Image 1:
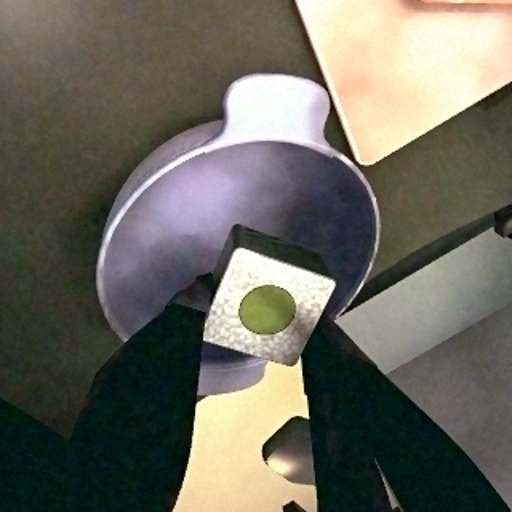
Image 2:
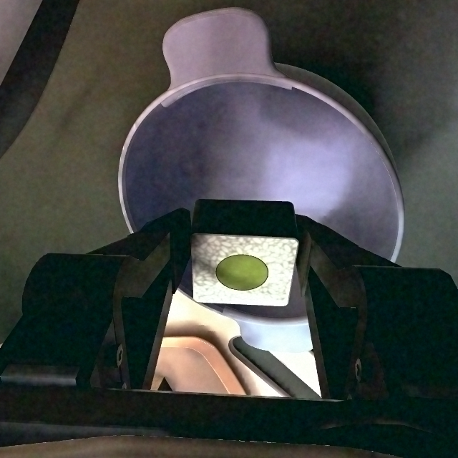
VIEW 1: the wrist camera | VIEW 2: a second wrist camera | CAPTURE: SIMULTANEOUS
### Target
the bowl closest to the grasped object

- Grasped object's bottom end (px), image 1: x=259, y=277
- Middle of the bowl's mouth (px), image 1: x=251, y=271
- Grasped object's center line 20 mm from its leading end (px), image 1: x=266, y=308
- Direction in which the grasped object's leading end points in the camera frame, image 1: [-0.08, -0.25, 0.97]
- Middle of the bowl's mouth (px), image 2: x=249, y=220
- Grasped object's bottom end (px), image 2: x=243, y=234
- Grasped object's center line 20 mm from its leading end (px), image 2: x=242, y=270
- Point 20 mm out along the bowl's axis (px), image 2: x=235, y=249
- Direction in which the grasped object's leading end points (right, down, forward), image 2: [0.04, -0.66, 0.75]
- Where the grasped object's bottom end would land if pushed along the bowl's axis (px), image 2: x=247, y=225
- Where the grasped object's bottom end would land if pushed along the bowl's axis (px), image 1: x=255, y=266
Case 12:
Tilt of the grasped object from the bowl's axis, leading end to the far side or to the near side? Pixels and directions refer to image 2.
Near side
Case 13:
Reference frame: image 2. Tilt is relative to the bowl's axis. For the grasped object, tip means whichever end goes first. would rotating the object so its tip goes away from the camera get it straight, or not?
yes
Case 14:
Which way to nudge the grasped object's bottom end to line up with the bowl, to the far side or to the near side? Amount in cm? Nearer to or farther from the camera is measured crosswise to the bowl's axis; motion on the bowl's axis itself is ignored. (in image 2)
Near side, 0.26 cm
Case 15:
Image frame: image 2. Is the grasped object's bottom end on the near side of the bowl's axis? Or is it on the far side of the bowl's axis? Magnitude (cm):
Far side, 0.26 cm
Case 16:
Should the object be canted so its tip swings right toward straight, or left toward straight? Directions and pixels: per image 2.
Right
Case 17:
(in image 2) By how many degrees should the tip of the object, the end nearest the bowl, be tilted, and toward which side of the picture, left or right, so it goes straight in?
16.3° to the right
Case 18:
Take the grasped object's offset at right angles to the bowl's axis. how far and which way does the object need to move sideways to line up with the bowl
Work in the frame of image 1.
2.2 mm left
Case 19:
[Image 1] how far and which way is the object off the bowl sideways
2.2 mm right
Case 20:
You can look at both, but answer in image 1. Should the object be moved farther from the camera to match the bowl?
Yes
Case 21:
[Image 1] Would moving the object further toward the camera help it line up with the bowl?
No
